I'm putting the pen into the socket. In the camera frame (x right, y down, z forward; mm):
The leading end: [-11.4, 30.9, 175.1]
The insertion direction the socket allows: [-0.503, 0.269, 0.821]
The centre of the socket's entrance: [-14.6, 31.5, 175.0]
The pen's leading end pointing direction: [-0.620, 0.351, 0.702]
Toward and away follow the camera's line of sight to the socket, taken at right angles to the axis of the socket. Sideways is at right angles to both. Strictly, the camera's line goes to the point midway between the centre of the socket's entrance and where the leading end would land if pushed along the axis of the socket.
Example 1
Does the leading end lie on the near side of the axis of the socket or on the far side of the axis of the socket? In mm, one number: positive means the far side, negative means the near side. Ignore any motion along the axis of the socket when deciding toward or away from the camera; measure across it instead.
3
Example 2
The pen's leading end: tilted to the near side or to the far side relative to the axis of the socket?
near side
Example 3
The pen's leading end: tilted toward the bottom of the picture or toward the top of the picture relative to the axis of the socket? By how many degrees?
down, 4°
